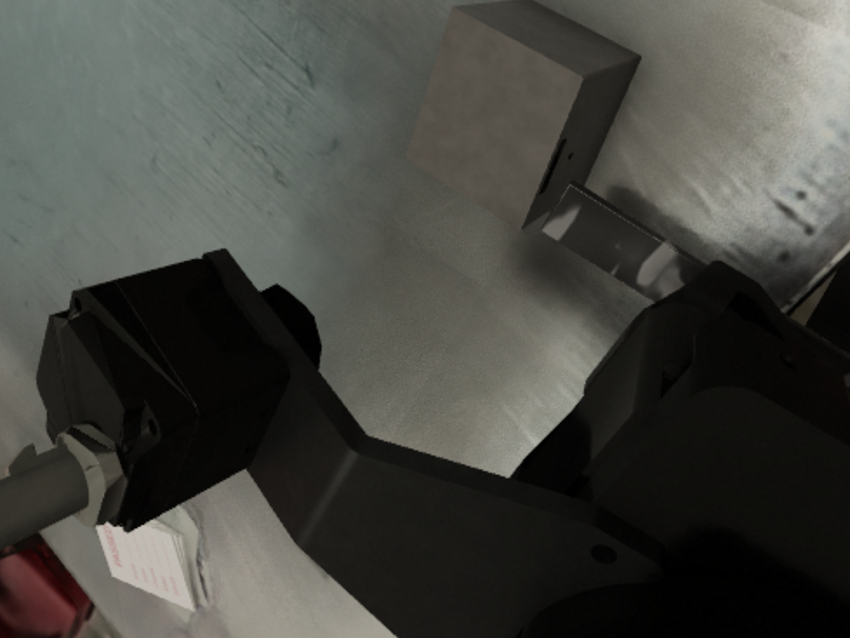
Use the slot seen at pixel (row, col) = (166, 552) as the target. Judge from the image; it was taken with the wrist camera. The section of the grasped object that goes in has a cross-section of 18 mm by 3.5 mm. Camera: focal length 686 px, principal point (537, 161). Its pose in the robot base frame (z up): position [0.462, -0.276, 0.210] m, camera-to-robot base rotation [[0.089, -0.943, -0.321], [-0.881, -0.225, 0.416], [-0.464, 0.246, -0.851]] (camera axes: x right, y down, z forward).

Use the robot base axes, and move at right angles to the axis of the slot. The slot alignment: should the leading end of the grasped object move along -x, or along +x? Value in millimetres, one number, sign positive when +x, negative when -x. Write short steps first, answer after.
Move toward the bottom of the picture ≈ -8.7 mm, along [-0.85, 0.26, 0.47]
Move to the far side ≈ 4.5 mm, along [-0.45, 0.14, -0.89]
x: -8.7 × -0.85 + 4.5 × -0.45 = 5.4 mm
=> 5.4

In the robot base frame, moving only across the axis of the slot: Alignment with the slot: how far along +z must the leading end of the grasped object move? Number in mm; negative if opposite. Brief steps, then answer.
Move toward the bottom of the picture ≈ -8.7 mm, along [-0.85, 0.26, 0.47]
Move to the far side ≈ 4.5 mm, along [-0.45, 0.14, -0.89]
z: -8.7 × 0.47 + 4.5 × -0.89 = -8.1 mm
=> -8.1

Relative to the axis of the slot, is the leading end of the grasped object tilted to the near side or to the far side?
Near side

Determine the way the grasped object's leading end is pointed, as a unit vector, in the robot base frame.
[0.41, 0.89, 0.22]

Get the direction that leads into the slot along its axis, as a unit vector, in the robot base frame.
[0.29, 0.96, 0.00]

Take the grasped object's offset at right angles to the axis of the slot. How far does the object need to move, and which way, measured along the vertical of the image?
8.7 mm toward the top

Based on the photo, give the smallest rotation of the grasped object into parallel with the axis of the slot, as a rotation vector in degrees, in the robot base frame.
[-12, 4, 8]

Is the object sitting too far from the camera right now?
No

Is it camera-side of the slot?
Yes.

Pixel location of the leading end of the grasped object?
(555, 204)

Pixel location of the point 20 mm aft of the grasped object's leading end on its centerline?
(616, 243)

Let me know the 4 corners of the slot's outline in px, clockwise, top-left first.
(561, 140), (567, 137), (545, 191), (538, 195)

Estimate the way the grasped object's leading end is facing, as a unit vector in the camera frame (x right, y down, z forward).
[-0.85, -0.53, 0.05]

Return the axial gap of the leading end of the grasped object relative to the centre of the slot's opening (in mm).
7.6

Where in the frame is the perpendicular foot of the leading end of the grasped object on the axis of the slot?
(575, 180)

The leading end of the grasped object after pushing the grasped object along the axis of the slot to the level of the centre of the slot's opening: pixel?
(533, 190)

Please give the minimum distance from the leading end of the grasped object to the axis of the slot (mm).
9.8
